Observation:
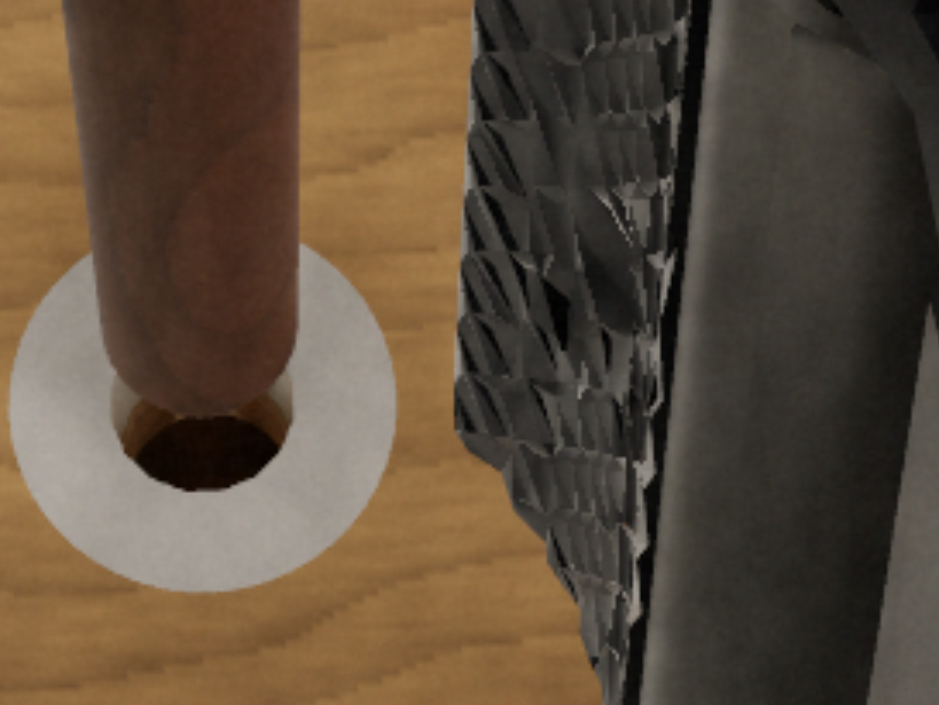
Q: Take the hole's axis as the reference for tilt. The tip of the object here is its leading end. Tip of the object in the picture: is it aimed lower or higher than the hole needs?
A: lower
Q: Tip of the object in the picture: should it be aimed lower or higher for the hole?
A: higher
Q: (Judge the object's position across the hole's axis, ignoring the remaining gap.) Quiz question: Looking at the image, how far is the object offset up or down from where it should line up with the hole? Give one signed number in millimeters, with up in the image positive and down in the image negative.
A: -3 mm
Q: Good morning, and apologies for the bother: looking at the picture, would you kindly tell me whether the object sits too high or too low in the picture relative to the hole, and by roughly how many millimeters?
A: Too low, by 3 mm
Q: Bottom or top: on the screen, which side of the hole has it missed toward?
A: bottom
